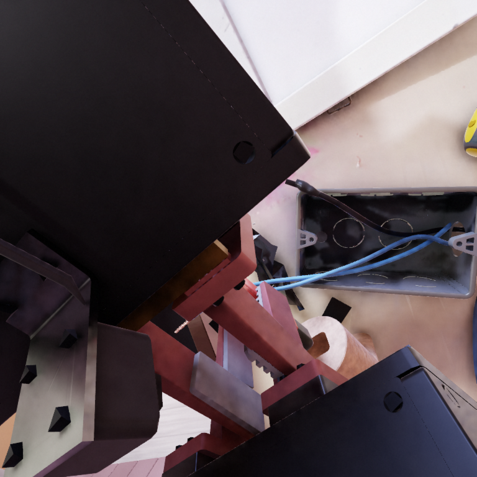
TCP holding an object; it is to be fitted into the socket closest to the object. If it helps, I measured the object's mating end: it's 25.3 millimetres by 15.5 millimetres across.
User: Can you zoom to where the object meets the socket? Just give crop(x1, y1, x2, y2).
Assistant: crop(260, 300, 370, 410)
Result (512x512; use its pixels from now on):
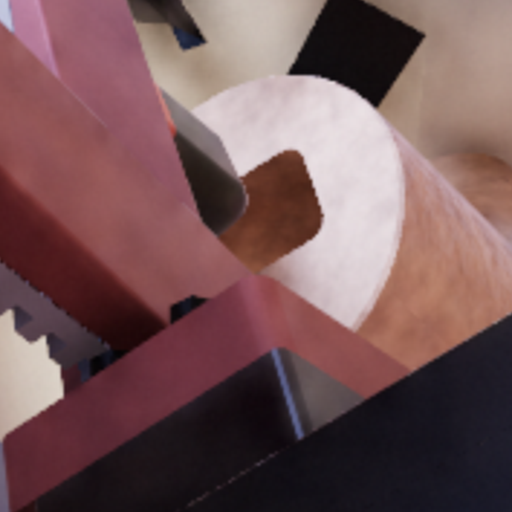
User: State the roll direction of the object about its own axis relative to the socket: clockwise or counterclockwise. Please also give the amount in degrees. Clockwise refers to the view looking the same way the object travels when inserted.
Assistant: counterclockwise, 9 degrees
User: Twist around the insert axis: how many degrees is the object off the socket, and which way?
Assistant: 9°, counterclockwise
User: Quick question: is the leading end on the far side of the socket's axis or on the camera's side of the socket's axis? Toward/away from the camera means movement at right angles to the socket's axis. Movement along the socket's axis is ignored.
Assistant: camera's side
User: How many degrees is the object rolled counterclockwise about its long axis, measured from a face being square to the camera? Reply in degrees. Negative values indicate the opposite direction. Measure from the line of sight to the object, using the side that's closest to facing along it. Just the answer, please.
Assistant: -20
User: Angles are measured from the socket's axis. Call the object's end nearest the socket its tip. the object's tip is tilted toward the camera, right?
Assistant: yes
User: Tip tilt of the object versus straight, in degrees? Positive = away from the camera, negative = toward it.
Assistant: -6°
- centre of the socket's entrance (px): [236, 229]
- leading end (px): [176, 234]
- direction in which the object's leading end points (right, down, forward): [0.73, 0.64, 0.24]
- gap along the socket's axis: 14.3 mm
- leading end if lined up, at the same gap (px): [174, 174]
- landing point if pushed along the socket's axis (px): [241, 290]
